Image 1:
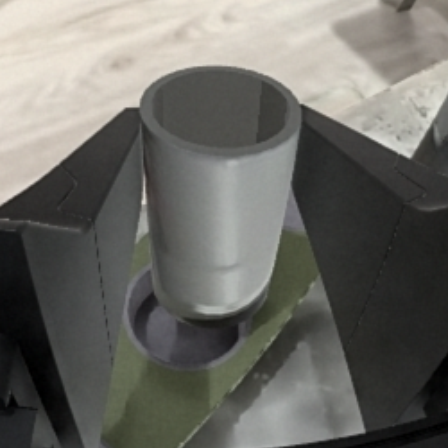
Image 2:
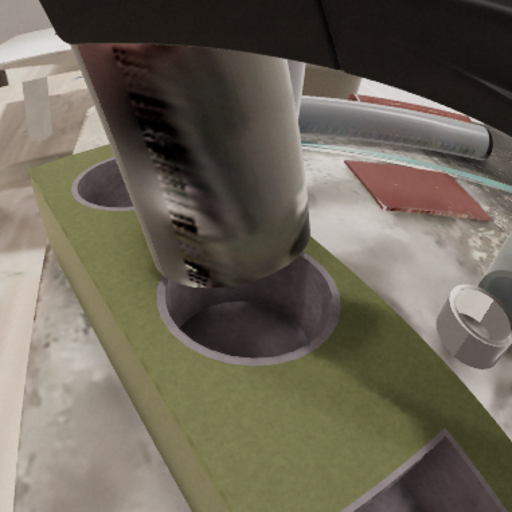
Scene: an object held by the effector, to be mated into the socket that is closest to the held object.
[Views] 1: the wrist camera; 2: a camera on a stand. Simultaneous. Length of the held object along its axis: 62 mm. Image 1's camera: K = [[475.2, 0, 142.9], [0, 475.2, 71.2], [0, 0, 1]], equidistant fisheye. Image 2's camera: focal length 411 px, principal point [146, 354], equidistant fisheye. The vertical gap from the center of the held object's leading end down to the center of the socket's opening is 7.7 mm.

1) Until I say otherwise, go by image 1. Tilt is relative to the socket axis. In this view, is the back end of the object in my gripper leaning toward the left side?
Yes
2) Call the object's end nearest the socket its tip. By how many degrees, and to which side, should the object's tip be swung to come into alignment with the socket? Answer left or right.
2 degrees, left
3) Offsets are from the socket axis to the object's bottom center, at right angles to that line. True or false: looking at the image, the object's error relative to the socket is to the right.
True
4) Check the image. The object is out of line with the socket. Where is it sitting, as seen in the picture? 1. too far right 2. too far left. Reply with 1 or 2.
1
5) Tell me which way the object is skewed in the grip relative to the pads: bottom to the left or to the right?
right
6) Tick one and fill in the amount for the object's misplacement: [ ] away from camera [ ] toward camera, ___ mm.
Away from camera, 7.3 mm
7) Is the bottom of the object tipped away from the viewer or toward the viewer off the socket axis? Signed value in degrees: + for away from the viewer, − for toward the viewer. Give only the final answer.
-13
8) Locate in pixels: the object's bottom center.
[210, 280]
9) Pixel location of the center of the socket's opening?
[187, 310]
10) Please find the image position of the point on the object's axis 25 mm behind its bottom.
[214, 225]
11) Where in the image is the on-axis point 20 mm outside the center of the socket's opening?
[188, 287]
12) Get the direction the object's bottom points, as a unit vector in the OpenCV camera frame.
[0.06, 0.87, 0.49]
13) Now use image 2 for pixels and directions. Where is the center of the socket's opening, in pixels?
[250, 290]
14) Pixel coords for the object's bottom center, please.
[230, 236]
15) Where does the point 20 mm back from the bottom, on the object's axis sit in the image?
[210, 149]
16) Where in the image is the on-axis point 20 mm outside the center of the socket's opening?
[259, 209]
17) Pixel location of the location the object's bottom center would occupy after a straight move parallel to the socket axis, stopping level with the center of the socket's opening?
[229, 264]
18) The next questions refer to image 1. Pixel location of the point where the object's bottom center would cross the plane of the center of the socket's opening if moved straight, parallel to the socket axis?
[208, 289]
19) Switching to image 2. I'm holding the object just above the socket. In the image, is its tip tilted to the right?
Yes
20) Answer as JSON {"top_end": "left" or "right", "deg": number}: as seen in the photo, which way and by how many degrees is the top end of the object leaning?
{"top_end": "left", "deg": 13}
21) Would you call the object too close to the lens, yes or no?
No
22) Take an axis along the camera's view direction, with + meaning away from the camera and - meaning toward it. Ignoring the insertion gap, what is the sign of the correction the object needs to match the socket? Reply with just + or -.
-
